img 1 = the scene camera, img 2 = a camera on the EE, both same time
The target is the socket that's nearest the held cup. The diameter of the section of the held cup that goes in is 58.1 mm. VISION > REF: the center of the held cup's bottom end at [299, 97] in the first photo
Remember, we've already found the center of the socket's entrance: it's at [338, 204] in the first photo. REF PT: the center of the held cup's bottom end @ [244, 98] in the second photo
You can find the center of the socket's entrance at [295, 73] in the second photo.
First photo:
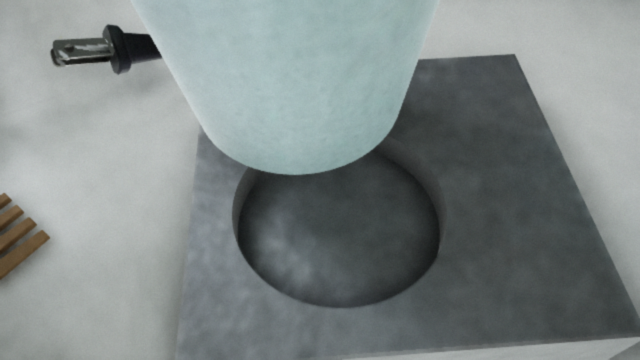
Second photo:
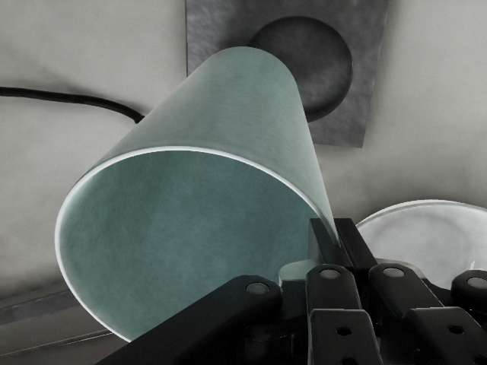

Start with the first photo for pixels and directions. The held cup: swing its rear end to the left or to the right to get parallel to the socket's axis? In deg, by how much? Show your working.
Leading end at [299, 97]
20 mm back along its center line: [294, 38]
If it were straight, that would be at [295, 38]
The difference has a component of 1.0 px to the left
At about 4.07 px/mm, that's 1.0 / 4.07 = 0.2 mm
Its rear end leans asin(0.2 / 20) = 1° that way, so its leading end points to the right
Final answer: 1 degree right
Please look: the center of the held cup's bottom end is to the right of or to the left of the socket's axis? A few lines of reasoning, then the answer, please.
Leading end at [299, 97], socket at [338, 204]
Gap along the axis ≈ 18.1 mm
Pushed straight in, it lands at [302, 139]
Its miss has a component of 35.2 px to the left
Scale that way ≈ 3.38 px/mm
Offset = 35.2 / 3.38 = 10.4 mm
Final answer: left
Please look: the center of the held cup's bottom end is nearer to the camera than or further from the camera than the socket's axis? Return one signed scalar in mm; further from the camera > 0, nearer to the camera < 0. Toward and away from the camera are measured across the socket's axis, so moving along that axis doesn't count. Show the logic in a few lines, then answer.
The first photo: leading end at [299, 97], socket at [338, 204]
The second photo: leading end at [244, 98], socket at [295, 73]
Let g be the gap along the axis, d the offset away from the first photo's camera, and s the offset to the right in the first photo
s ≈ -10.4 mm
In the first photo it looks 29.6 mm out along the axis: 0.54 g + 0.84 d + 0.06 s = 29.6
In the second photo it looks -24.8 mm across the axis (right is positive): -1.0 d + 0.05 s = -24.8
Solving: g = 18.2 mm, d = 24.3 mm
Final answer: 24.3
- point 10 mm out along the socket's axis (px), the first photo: [339, 184]
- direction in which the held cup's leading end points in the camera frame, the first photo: [0.02, 0.58, 0.82]
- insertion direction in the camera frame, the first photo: [0.01, 0.58, 0.81]
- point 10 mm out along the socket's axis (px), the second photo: [295, 79]
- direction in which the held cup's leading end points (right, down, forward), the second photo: [0.12, -0.55, 0.83]
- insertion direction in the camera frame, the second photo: [0.12, -0.54, 0.83]
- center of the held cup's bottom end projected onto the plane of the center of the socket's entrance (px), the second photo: [248, 85]
